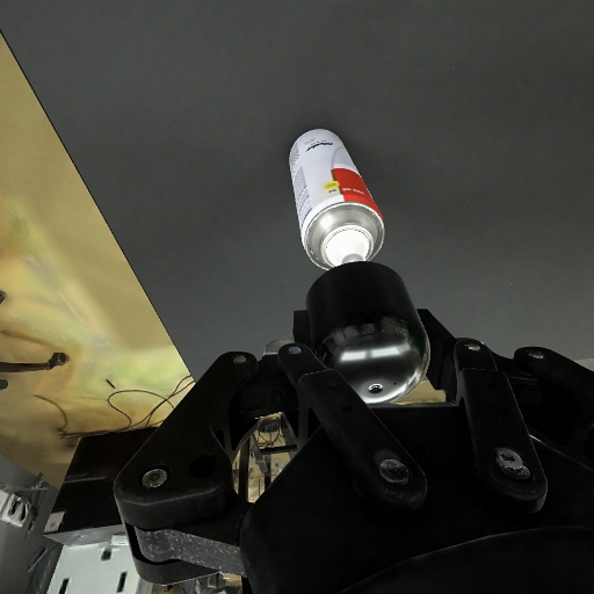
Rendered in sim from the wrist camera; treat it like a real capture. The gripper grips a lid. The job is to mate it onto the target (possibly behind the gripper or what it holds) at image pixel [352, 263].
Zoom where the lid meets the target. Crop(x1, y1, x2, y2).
crop(260, 230, 450, 420)
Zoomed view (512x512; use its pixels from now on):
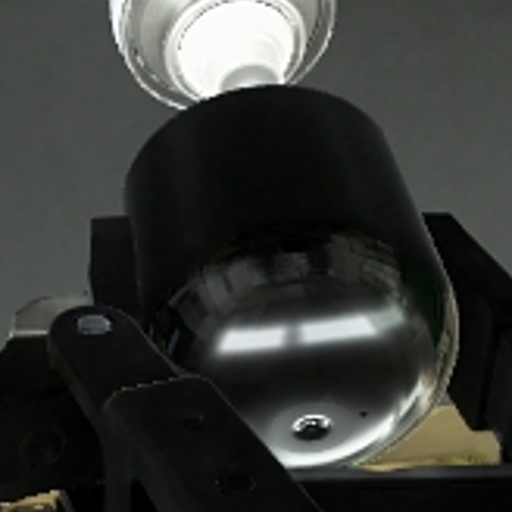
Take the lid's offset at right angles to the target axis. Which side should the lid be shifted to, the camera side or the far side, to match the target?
The camera side, 3.6 mm.
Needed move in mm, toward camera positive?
3.6 mm
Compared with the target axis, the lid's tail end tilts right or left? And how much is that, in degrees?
Left, 2 deg
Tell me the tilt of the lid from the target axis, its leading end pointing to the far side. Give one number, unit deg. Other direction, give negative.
+4
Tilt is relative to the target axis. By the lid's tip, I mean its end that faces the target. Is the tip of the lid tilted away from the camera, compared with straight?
Yes
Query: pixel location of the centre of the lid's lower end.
[258, 199]
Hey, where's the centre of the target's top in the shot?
[248, 90]
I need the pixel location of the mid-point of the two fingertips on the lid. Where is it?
[263, 255]
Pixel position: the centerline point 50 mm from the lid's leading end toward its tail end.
[308, 414]
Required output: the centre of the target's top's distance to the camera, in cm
19.7 cm
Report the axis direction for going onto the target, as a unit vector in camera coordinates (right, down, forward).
[-0.08, -0.66, 0.74]
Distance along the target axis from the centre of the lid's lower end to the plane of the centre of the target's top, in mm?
28.5 mm
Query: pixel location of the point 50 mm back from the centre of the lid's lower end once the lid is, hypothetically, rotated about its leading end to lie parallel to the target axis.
[326, 423]
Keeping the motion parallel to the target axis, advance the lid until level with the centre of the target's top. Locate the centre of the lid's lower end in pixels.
[231, 109]
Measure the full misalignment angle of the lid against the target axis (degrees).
5 deg
